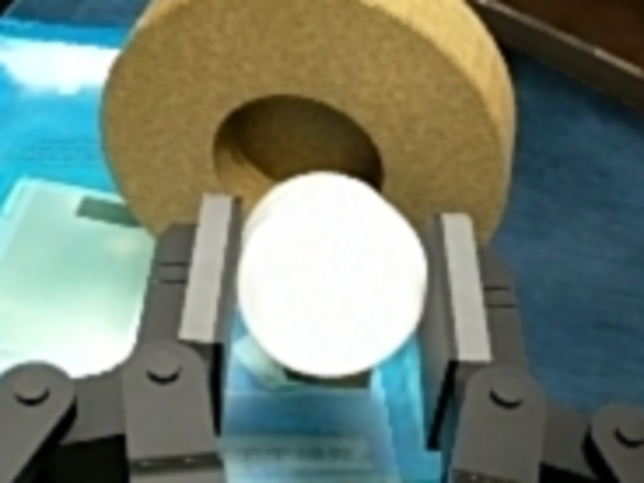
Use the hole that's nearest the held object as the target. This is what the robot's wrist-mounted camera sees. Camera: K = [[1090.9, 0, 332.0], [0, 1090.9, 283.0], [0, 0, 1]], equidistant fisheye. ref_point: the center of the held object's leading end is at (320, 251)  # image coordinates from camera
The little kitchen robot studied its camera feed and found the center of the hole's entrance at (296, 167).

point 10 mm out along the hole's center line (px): (286, 196)
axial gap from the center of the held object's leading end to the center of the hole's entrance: 30.8 mm
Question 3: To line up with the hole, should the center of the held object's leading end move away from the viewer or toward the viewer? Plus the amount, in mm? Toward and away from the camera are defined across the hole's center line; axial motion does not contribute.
away, 8.2 mm
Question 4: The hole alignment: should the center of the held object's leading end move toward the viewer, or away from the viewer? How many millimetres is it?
away, 8.2 mm
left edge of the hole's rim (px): (213, 140)
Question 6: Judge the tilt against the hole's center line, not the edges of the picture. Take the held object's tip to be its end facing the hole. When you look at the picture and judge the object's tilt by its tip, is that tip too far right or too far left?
The tip is too far left.
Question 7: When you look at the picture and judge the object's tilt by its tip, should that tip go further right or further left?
The tip should go further right.
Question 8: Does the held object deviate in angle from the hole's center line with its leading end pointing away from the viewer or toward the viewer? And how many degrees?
away, 31.3°
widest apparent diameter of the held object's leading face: 162 px
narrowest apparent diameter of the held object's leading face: 154 px
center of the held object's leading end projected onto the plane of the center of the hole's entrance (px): (349, 153)
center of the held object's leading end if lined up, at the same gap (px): (263, 263)
